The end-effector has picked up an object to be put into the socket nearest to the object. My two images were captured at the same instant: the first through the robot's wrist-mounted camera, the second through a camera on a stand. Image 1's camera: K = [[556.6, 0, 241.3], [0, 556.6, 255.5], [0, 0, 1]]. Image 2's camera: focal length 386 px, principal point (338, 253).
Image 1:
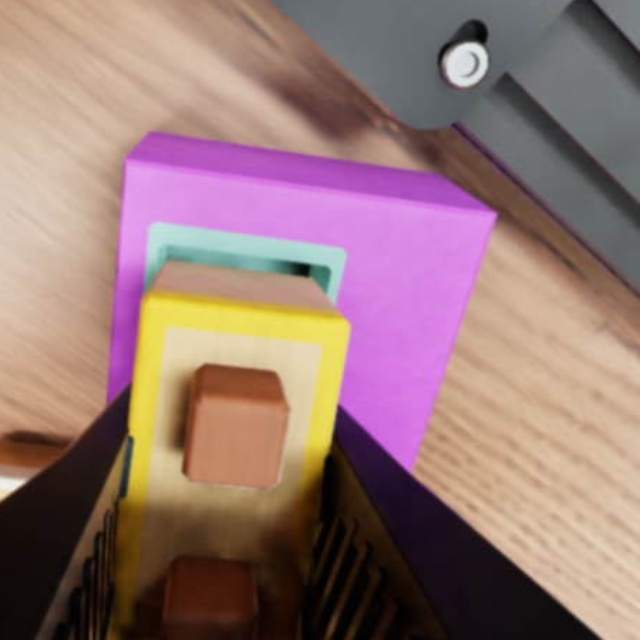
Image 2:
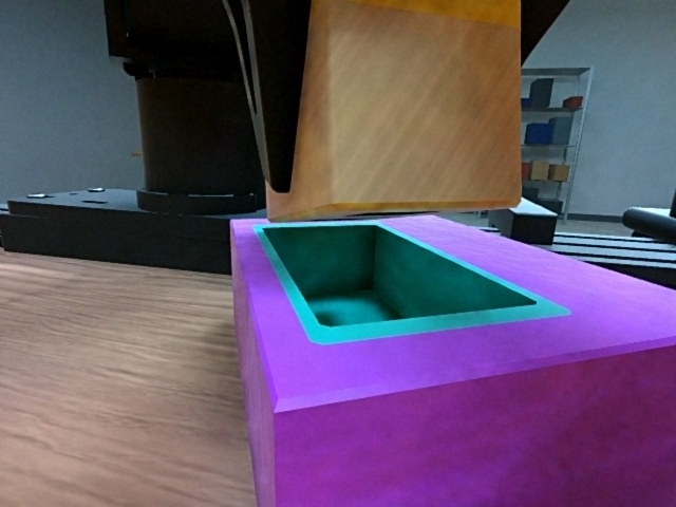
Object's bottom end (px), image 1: (220, 413)
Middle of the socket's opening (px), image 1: (223, 393)
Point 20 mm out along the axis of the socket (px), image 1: (221, 454)
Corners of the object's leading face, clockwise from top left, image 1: (163, 258), (317, 277), (273, 553), (131, 540)
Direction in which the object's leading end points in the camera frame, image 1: [-0.04, -0.17, 0.98]
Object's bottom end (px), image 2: (358, 217)
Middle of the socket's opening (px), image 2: (359, 254)
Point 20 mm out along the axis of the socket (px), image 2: (364, 163)
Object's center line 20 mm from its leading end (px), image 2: (355, 125)
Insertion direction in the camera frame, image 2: [-0.03, 0.97, 0.26]
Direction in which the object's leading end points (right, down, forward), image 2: [0.04, 1.00, 0.06]
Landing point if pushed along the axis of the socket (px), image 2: (356, 253)
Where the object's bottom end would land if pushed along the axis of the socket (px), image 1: (221, 390)
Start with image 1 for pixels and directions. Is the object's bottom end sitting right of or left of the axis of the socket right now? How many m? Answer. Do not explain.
0.001 m left
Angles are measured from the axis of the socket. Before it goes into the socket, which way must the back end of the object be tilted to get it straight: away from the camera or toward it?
The back end must be tilted 12° away from the camera.
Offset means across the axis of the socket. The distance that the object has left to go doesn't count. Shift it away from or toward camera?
Away
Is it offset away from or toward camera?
Toward
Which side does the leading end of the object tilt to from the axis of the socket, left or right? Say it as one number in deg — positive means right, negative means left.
-1
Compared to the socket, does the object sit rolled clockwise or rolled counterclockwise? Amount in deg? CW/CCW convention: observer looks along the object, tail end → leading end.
1 deg counterclockwise
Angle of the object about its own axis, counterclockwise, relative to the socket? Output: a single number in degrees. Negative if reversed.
1
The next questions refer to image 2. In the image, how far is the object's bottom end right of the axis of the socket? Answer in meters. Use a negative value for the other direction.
-0.001
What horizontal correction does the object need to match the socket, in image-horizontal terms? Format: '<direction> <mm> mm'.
right 1 mm
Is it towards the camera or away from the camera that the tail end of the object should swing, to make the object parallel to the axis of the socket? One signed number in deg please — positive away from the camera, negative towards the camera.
-11
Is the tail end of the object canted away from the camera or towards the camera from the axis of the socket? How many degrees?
11 deg away
